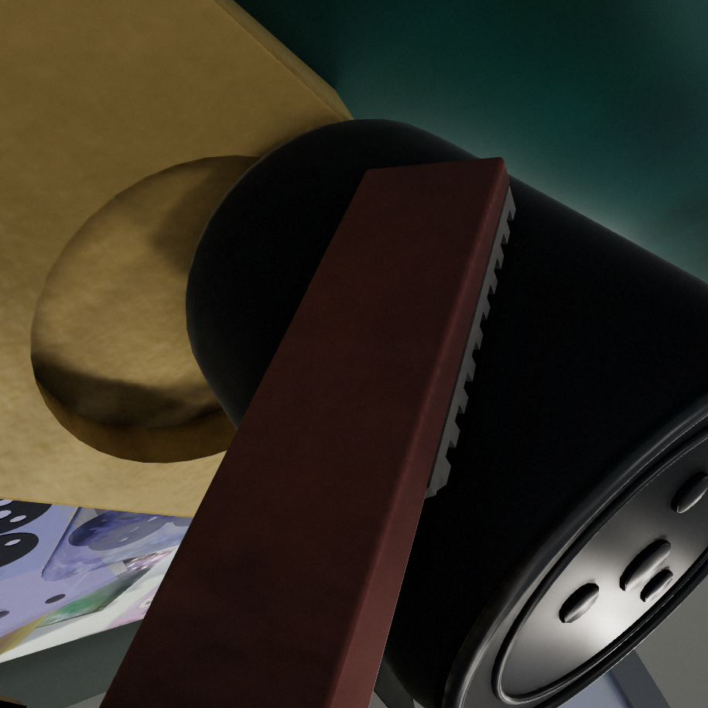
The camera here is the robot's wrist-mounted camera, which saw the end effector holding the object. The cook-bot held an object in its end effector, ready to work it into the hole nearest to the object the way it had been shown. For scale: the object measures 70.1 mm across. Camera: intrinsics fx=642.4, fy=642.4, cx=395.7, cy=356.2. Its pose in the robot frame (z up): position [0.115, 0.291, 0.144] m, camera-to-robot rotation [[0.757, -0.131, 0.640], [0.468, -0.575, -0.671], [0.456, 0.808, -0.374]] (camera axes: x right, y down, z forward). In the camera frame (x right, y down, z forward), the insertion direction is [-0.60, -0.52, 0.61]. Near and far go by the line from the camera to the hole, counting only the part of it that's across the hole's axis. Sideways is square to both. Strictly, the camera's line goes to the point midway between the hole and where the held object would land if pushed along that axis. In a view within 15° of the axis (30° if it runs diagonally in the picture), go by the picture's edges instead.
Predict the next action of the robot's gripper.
Tilt the object's tail end 3° up in the image and 2° away from the camera, pivoting on its leading end. Shift the object 24.4 mm down in the image and 9.2 mm towards the camera. Then slide it straight in.

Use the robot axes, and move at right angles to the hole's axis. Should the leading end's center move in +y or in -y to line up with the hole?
-y

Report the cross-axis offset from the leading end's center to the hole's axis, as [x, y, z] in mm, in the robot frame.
[-22.9, -11.5, 4.9]

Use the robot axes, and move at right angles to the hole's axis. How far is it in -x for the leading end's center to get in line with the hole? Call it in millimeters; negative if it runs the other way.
22.9

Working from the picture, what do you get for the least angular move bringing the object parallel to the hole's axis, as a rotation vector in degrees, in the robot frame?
[-1, 3, -1]

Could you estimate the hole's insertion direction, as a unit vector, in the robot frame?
[0.00, -0.39, -0.92]

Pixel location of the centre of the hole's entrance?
[222, 325]

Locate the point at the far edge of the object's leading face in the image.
[403, 350]

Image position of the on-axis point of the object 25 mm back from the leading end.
[402, 336]

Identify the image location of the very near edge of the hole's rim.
[86, 219]

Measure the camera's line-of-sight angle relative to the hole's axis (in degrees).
40

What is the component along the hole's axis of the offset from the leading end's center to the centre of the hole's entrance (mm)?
4.7

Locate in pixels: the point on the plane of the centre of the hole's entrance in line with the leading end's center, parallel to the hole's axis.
[326, 266]

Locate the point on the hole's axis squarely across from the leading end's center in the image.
[232, 337]
